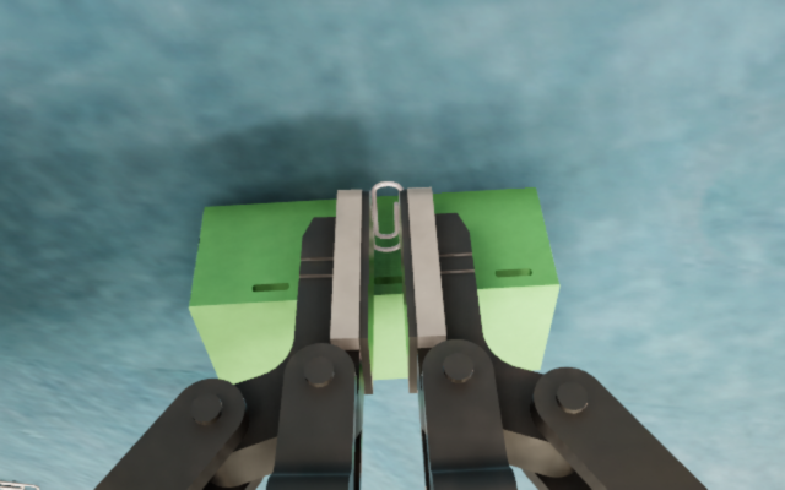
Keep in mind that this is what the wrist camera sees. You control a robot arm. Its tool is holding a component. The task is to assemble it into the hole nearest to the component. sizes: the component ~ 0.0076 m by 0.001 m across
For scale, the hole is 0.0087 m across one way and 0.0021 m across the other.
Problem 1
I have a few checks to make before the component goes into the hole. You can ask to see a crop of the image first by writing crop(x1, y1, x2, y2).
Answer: crop(300, 150, 470, 320)
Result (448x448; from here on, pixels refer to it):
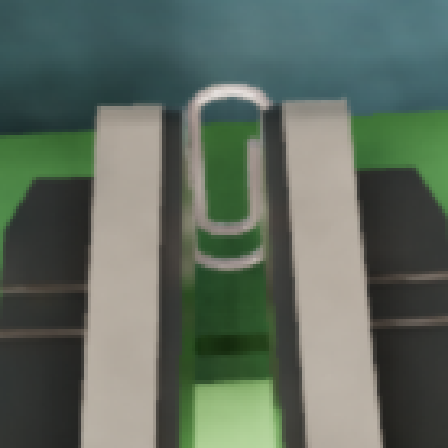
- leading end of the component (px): (230, 266)
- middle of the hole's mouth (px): (243, 343)
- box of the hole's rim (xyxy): [193, 331, 292, 356]
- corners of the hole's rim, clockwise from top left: (193, 337), (291, 331), (292, 350), (194, 356)
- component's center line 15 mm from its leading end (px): (226, 180)
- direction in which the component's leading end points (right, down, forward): [0.02, 0.48, 0.88]
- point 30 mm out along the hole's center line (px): (230, 111)

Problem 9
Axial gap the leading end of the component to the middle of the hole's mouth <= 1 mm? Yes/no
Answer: no
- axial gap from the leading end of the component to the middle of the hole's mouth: 5 mm
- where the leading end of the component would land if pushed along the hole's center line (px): (232, 300)

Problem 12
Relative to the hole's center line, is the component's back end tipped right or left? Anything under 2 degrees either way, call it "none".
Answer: none

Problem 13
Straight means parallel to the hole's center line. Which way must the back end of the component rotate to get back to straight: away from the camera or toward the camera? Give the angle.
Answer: Away from the camera, 11°

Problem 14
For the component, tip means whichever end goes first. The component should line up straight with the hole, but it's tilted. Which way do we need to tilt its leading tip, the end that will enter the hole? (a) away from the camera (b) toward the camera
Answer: b

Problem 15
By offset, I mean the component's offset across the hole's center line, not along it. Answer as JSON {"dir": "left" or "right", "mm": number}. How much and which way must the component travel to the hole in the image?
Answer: {"dir": "right", "mm": 1}

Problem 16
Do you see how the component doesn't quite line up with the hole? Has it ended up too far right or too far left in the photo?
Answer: It's ended up too far left.

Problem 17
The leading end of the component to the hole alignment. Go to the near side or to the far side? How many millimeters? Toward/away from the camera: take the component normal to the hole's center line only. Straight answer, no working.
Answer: near side, 5 mm

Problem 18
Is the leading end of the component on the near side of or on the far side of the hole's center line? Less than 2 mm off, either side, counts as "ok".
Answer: far side
